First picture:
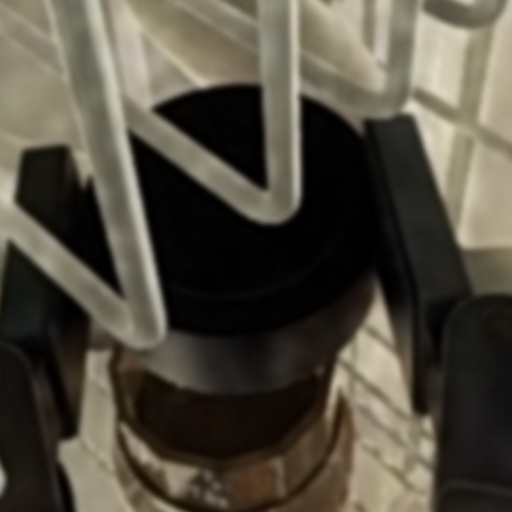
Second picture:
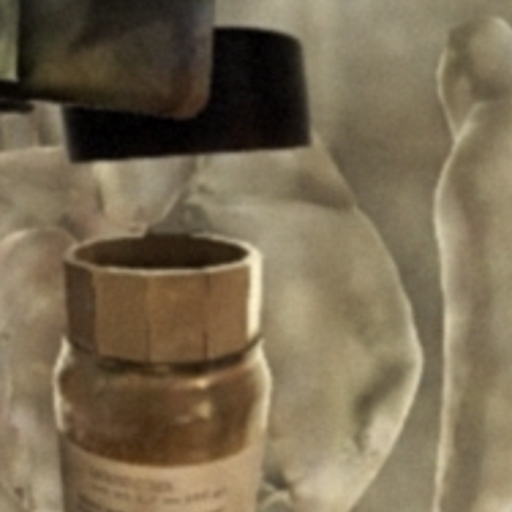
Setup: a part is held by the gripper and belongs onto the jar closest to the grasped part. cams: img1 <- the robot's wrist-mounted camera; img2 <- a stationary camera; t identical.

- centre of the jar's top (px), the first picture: [220, 360]
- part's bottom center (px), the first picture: [237, 262]
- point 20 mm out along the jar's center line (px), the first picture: [209, 294]
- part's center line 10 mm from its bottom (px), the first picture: [232, 227]
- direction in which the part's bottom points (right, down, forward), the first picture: [0.11, 0.64, 0.76]
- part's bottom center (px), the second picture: [189, 150]
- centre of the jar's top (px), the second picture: [161, 249]
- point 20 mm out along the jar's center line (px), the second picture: [158, 146]
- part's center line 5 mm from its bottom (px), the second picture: [186, 123]
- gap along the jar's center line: 0.0193 m
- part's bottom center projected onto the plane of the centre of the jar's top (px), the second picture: [191, 254]
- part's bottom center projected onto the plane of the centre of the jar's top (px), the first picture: [245, 328]
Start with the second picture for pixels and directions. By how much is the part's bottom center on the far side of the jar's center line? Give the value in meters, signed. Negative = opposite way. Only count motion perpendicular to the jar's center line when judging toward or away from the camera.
-0.0049
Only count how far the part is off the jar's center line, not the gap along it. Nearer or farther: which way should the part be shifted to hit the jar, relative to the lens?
Farther
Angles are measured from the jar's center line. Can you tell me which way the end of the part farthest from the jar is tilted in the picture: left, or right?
Left
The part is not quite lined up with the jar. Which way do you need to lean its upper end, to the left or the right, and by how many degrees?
To the right, 4°
